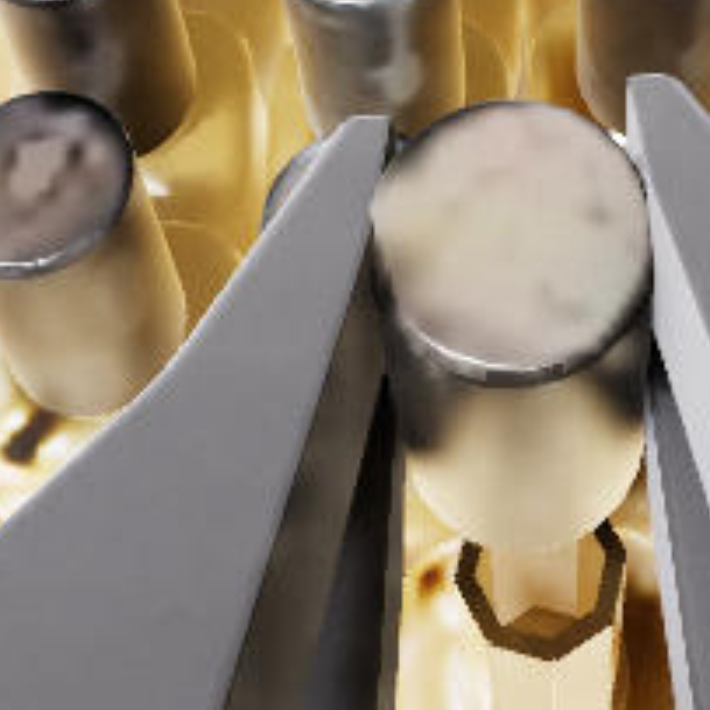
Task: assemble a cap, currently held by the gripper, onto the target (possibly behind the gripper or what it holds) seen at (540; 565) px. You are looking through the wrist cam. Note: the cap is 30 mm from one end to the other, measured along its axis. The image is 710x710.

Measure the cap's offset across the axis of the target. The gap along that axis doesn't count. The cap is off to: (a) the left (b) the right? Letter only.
a
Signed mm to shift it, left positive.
-0.8 mm
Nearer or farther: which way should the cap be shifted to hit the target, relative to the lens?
Nearer
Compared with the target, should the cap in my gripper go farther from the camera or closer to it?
It should go closer to the camera.
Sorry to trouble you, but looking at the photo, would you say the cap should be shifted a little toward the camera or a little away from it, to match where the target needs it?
toward
